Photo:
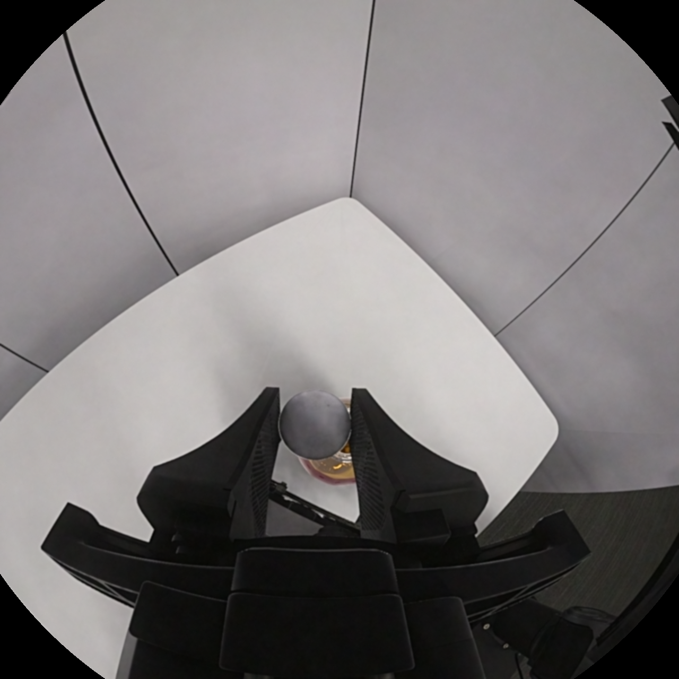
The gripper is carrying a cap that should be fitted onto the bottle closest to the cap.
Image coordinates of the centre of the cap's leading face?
[315, 427]
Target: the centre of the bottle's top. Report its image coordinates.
[349, 431]
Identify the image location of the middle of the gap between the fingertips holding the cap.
[315, 405]
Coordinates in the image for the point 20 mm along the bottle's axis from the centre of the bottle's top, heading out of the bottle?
[354, 426]
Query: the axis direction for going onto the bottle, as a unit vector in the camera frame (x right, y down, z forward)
[-0.06, 0.42, 0.91]
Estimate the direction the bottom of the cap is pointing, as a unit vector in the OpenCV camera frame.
[-0.05, 0.41, 0.91]
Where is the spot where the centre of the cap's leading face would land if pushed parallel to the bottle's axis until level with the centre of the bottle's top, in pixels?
[316, 430]
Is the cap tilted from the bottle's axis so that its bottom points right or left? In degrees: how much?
0 degrees
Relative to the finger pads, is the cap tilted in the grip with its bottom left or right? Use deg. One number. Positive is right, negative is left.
2
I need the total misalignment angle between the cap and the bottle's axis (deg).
0
